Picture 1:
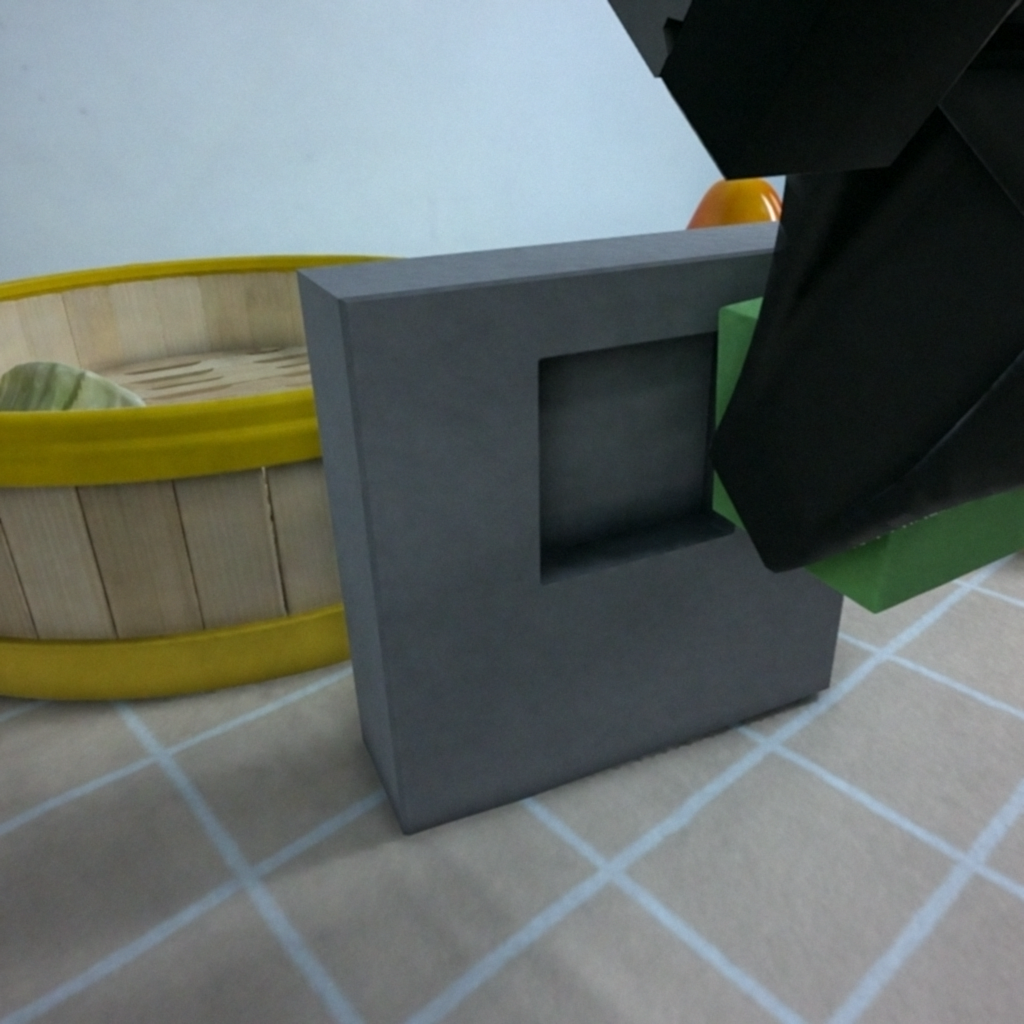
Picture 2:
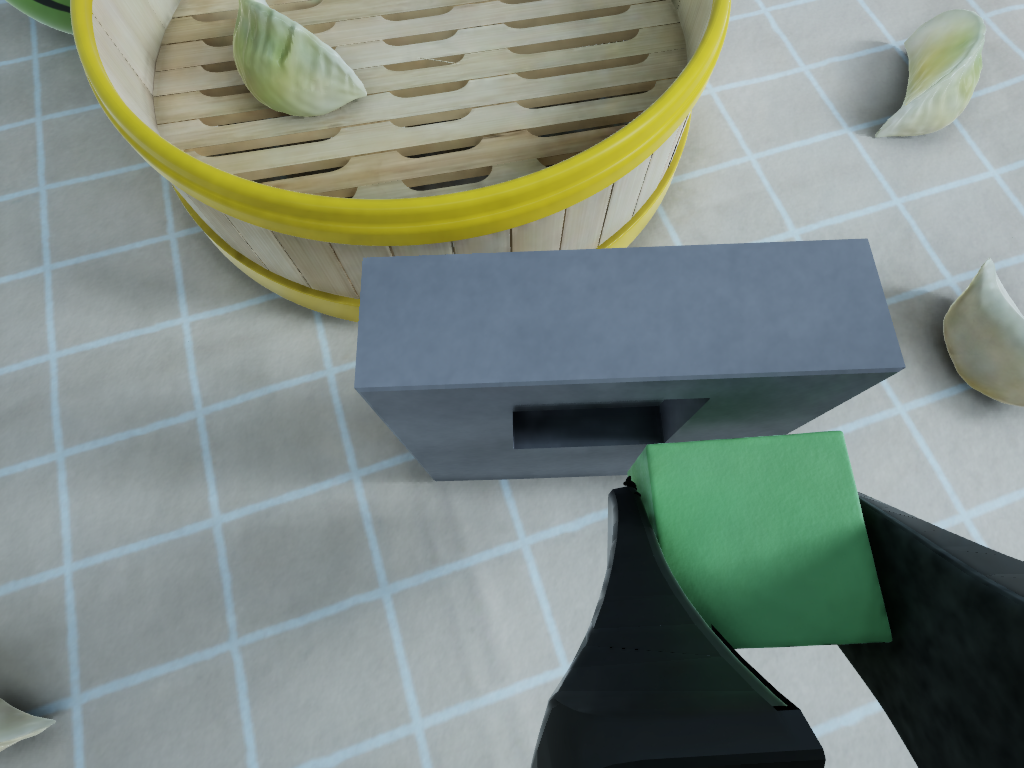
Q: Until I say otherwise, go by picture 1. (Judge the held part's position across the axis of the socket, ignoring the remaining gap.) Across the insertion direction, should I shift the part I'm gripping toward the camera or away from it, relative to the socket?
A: I should shift it toward the camera.
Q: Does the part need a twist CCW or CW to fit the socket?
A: It needs a 5° twist CW.
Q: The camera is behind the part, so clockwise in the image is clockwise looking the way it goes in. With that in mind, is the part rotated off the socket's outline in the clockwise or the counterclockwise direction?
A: It's rotated off in the counterclockwise direction.
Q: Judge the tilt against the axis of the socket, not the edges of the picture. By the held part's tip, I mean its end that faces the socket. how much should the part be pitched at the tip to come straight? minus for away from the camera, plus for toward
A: -2°
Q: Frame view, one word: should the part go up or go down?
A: down
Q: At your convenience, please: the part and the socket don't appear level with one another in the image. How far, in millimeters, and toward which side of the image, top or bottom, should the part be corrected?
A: Toward the bottom, 20.4 mm
